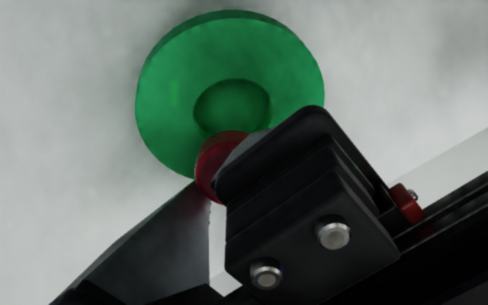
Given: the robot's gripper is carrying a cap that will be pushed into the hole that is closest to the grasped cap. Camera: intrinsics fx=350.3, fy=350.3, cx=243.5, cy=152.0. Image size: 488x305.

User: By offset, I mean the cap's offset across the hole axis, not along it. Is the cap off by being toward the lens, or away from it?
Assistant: Away from the lens, 18.7 mm.

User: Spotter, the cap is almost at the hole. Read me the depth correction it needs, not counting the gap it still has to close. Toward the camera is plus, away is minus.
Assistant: +18.7 mm

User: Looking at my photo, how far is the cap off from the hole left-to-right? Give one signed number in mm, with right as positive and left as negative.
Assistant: -4.8 mm

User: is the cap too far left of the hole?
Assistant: yes

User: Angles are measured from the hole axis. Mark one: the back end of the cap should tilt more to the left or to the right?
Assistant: right

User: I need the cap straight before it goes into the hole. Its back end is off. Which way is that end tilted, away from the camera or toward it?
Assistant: Toward the camera.

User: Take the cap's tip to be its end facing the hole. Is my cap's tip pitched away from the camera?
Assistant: Yes.

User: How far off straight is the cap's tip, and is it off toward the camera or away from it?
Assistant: 13°, away from the camera
